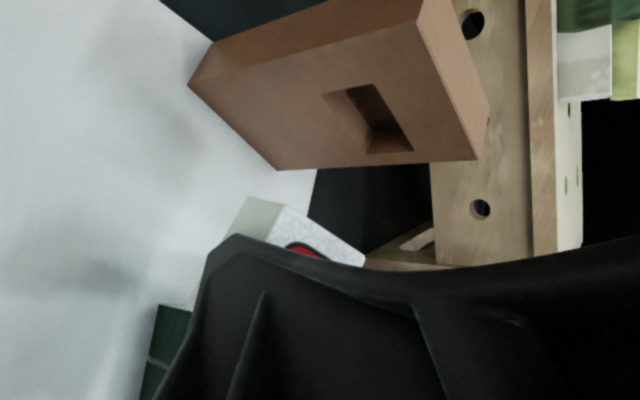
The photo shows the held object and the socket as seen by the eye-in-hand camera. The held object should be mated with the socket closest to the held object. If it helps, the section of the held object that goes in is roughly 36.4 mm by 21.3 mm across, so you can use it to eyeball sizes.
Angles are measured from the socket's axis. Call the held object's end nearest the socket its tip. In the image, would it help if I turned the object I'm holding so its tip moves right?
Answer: No

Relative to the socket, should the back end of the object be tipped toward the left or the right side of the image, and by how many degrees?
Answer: Toward the right side, 6.7 degrees

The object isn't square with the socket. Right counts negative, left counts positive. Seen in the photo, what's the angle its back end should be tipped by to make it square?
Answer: -6.7°

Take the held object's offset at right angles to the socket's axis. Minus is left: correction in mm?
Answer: 7.7 mm

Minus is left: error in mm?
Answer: -7.7 mm

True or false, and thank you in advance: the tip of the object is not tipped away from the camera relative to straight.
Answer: True

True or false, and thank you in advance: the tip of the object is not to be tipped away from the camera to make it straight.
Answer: False

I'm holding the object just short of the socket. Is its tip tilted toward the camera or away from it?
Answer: Toward the camera.

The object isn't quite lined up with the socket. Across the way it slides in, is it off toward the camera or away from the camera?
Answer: toward

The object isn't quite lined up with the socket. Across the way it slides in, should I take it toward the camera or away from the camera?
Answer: away

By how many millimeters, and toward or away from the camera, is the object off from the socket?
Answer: 11.4 mm toward the camera.
